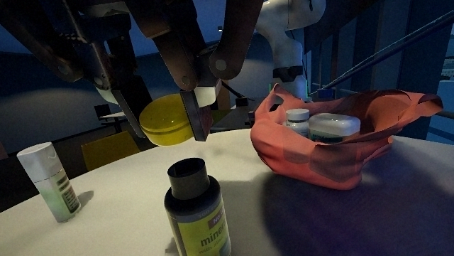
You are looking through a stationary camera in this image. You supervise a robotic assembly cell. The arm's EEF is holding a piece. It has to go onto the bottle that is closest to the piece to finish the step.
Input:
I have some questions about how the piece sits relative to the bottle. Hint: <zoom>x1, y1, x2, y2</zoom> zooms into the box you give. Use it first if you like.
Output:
<zoom>120, 70, 270, 220</zoom>
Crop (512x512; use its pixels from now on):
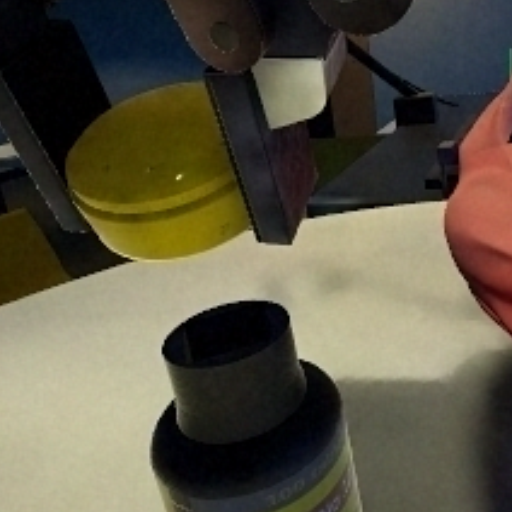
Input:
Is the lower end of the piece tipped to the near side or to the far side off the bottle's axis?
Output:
far side
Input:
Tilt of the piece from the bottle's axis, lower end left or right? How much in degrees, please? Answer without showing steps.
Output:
right, 8 deg
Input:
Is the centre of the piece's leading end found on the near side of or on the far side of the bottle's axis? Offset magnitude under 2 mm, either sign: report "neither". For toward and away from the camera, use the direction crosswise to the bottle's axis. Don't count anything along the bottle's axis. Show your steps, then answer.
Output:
Lower end at (190, 189), bottle at (227, 330)
Gap along the axis ≈ 39.2 mm
Pushed straight on, it lands at (228, 349)
Its miss has a component of 19.0 px to the near side
Scale that way ≈ 1.98 px/mm
Offset = 19.0 / 1.98 = 9.6 mm
Answer: near side
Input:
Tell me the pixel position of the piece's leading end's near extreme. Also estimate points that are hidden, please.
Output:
(211, 250)
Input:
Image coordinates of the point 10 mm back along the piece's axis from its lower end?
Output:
(174, 152)
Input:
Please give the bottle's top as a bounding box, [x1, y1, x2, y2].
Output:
[161, 299, 289, 368]
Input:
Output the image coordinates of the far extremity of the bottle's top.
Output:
(220, 304)
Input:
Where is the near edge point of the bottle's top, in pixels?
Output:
(235, 362)
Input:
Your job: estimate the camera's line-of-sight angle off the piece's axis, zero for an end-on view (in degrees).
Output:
53 deg
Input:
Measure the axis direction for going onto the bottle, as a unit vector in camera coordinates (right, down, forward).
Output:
[0.13, 0.95, 0.29]
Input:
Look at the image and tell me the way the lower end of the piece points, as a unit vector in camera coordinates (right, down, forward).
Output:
[0.11, 0.73, 0.68]
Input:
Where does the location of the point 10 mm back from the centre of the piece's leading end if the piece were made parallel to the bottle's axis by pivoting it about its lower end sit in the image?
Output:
(179, 143)
